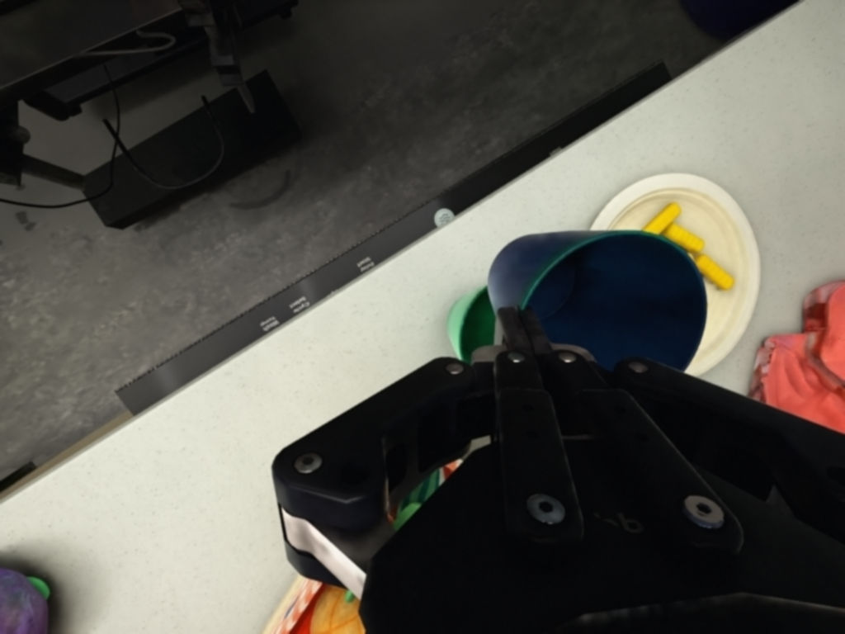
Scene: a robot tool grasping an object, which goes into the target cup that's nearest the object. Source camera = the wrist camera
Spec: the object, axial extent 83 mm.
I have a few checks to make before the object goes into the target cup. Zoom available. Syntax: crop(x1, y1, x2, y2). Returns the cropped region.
crop(400, 30, 840, 470)
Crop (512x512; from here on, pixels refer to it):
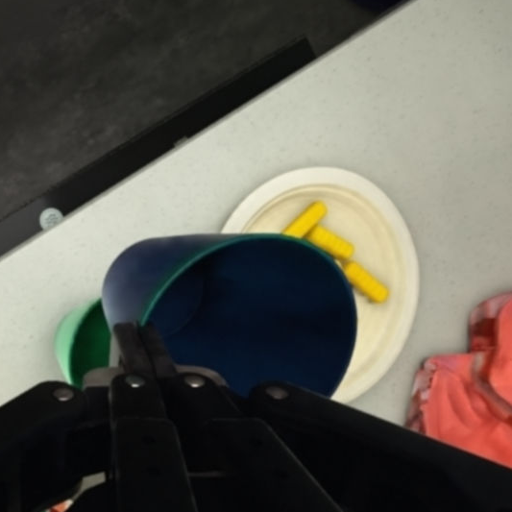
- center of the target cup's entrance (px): (139, 359)
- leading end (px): (152, 290)
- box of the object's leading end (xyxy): [101, 236, 203, 340]
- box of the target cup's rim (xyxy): [71, 288, 203, 428]
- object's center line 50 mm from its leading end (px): (200, 322)
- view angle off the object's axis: 26°
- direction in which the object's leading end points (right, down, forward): [-0.14, -0.33, 0.93]
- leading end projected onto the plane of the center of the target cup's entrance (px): (133, 289)
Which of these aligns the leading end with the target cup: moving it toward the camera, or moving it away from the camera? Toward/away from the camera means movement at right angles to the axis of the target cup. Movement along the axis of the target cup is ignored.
away
